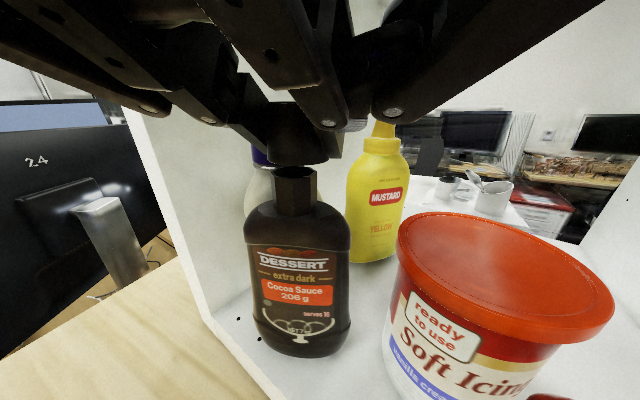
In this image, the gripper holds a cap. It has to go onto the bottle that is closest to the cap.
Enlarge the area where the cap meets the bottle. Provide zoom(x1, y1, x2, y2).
zoom(230, 110, 370, 250)
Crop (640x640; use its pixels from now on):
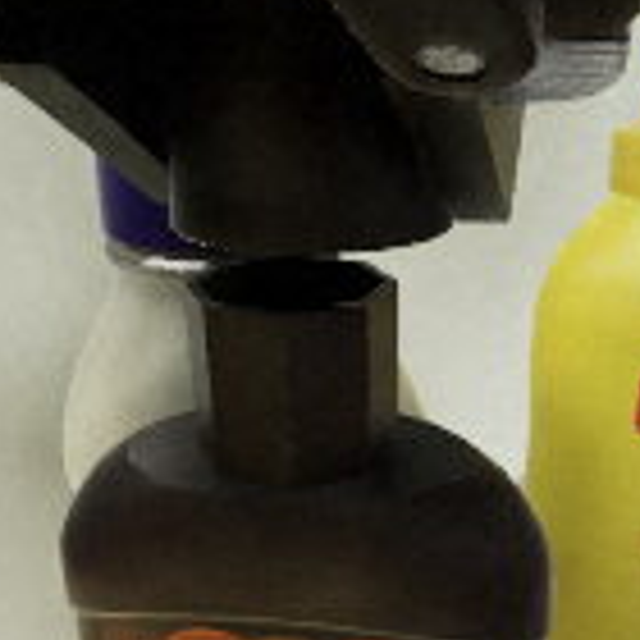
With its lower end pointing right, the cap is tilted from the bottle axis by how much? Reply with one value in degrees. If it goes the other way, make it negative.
-1
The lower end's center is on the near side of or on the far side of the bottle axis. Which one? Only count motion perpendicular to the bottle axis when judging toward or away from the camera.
Near side
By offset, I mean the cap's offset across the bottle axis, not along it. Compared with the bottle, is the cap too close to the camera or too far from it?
Too close
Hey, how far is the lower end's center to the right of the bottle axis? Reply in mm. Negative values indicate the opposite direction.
3.1
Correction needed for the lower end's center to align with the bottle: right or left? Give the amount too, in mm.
Left, 3.1 mm
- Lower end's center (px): (314, 221)
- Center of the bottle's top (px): (290, 281)
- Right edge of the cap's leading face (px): (452, 220)
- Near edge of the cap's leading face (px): (318, 256)
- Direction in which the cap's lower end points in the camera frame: [-0.02, 0.91, 0.40]
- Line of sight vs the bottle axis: 74 deg
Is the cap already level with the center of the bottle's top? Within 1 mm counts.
No
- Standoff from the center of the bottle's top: 8.6 mm
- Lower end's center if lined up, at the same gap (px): (287, 211)
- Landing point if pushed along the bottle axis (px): (317, 294)
